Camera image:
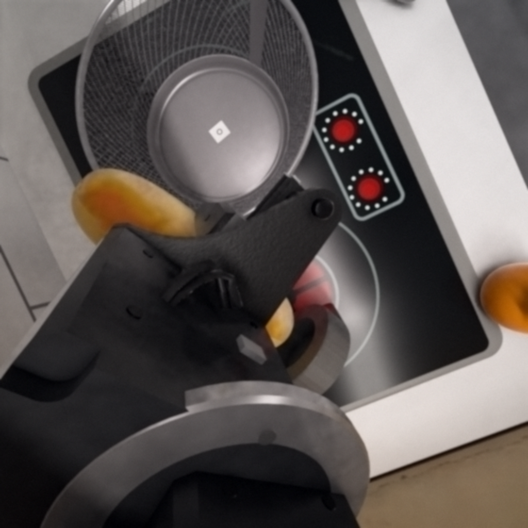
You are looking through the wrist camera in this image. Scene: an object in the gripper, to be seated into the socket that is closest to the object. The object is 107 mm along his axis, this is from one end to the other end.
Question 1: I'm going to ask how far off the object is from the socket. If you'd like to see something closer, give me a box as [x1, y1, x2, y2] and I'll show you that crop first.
[90, 130, 390, 430]
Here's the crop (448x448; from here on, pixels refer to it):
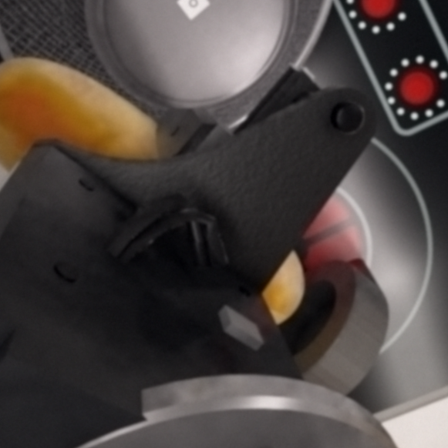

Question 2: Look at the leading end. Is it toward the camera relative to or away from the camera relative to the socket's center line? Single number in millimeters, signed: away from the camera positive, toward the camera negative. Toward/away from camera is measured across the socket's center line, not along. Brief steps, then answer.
Leading end at (290, 306), socket at (303, 317)
Gap along the axis ≈ 6.1 mm
Pushed straight in, it lands at (304, 316)
Its miss has a component of 0.2 px toward the camera
Scale that way ≈ 1.5 px/mm
Offset = 0.2 / 1.5 = 0.1 mm
Final answer: -0.1

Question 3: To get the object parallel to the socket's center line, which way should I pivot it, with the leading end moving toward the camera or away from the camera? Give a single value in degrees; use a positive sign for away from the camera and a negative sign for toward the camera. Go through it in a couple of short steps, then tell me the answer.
Leading end at (290, 306)
50 mm back along its center line: (166, 211)
If it were straight, that would be at (166, 211)
The difference has a component of 0.2 px toward the camera
At about 0.47 px/mm, that's 0.2 / 0.47 = 0.4 mm
Its rear end leans asin(0.4 / 50) = 0° that way
Final answer: 0
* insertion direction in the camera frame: [0.74, 0.61, 0.27]
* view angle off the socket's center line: 62 degrees
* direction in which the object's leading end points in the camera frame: [0.74, 0.61, 0.28]
